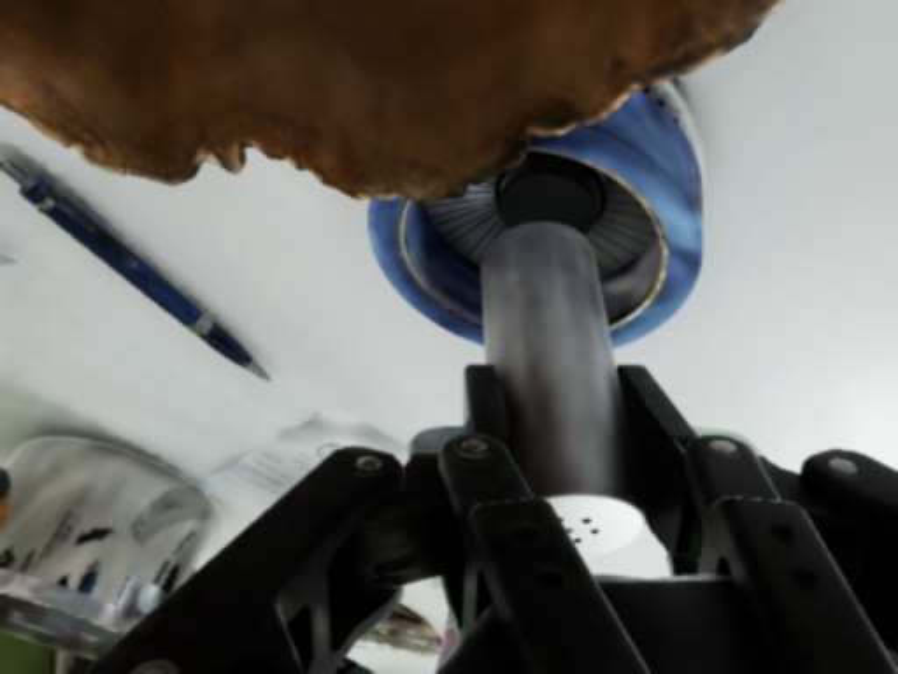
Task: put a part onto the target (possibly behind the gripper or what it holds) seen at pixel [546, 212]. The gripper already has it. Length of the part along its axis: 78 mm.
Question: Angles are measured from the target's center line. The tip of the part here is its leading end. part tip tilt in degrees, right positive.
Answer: -12
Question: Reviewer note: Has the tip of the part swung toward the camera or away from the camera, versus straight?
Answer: The tip has swung 3° away from the camera.
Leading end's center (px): (537, 265)
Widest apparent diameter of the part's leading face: 114 px
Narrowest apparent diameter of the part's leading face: 81 px
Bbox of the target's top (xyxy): [497, 171, 598, 248]
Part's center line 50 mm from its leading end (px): (555, 415)
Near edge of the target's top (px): (554, 171)
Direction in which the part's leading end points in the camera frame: [0.00, -0.76, 0.64]
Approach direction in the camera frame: [0.21, -0.78, 0.59]
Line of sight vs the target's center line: 42°
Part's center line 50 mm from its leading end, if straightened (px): (508, 417)
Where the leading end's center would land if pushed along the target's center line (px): (546, 216)
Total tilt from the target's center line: 13°
